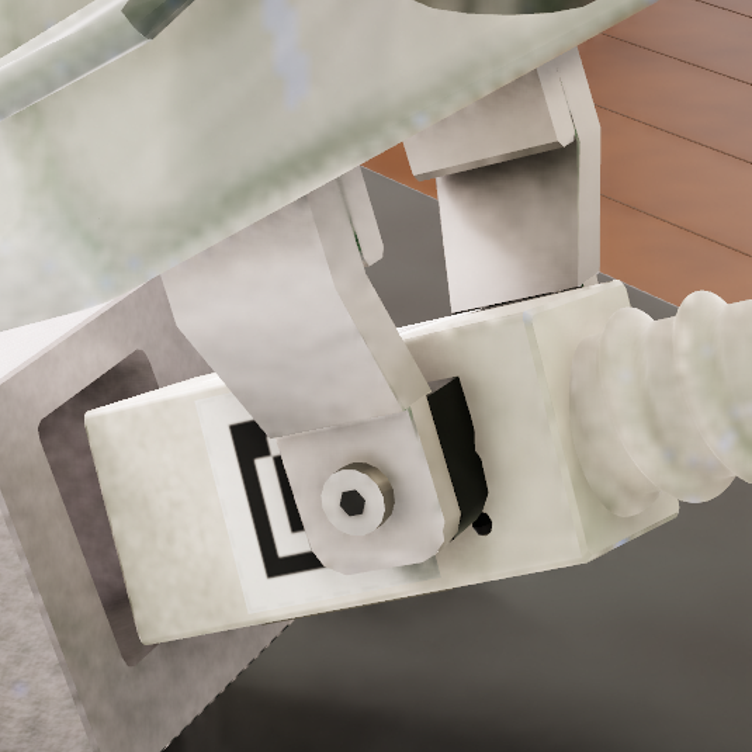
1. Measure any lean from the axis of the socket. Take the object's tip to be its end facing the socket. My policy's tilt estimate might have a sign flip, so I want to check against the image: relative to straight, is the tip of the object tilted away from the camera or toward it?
The tip is tilted away from the camera.
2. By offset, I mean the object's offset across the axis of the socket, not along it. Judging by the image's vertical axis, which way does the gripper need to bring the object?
Up
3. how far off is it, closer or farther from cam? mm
farther, 2.3 mm
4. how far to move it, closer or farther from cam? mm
closer, 2.3 mm
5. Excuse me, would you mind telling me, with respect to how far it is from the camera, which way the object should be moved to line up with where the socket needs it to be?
Nearer the camera
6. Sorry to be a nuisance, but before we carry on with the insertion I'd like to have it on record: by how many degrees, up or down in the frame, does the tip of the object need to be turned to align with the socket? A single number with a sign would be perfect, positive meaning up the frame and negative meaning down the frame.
-2°
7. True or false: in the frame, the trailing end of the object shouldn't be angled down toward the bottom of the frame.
True
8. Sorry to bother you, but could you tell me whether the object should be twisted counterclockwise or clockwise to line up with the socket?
Counterclockwise
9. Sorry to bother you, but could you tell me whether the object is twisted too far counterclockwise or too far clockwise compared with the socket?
Clockwise
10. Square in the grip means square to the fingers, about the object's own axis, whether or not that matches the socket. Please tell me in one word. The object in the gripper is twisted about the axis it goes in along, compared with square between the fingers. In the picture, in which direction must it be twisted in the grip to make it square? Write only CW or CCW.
CCW
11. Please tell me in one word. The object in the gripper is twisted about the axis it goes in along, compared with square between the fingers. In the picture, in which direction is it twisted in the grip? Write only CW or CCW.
CW
